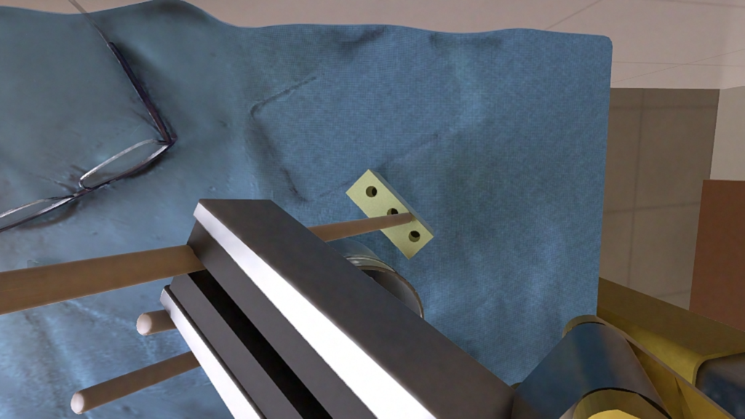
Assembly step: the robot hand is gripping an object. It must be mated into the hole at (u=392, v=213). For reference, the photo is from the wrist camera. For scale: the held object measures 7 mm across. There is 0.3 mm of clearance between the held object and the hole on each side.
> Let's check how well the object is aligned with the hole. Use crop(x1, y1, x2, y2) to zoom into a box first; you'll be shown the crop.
crop(370, 160, 470, 260)
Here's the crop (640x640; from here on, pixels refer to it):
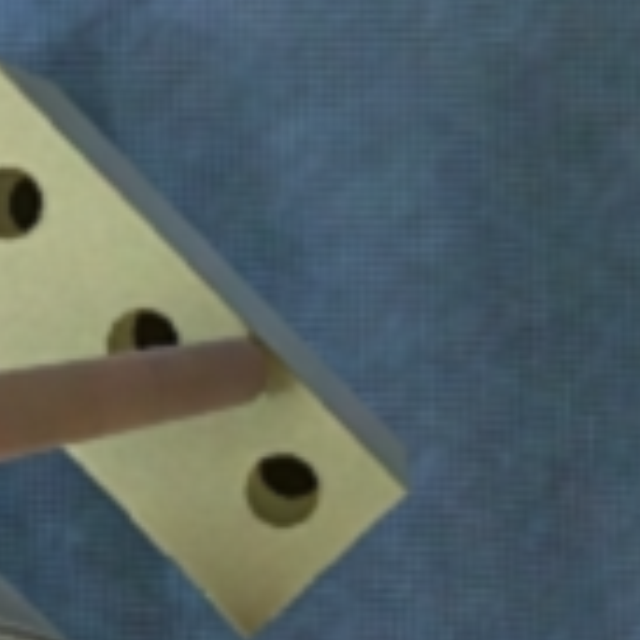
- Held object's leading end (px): (237, 371)
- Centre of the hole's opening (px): (143, 345)
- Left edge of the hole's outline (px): (105, 345)
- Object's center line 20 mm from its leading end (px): (161, 385)
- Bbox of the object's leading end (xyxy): [205, 336, 270, 406]
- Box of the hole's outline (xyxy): [106, 308, 180, 382]
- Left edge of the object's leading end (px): (204, 370)
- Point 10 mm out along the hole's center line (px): (130, 352)
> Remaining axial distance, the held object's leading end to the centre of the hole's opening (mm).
Can't tell exactly from nearly end-on: roughly 0 to 13 mm. A look from the side would settle it.
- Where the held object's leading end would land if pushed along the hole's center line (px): (238, 370)
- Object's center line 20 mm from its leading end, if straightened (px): (221, 388)
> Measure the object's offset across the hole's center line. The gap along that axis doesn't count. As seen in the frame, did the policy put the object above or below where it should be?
Below
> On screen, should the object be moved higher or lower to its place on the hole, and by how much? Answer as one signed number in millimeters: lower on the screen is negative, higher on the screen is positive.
+2.4 mm
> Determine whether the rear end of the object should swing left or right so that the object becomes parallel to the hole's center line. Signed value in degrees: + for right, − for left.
16
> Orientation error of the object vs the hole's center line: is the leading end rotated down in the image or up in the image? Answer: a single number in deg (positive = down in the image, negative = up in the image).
0
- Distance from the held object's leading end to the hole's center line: 9.9 mm
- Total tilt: 16 degrees
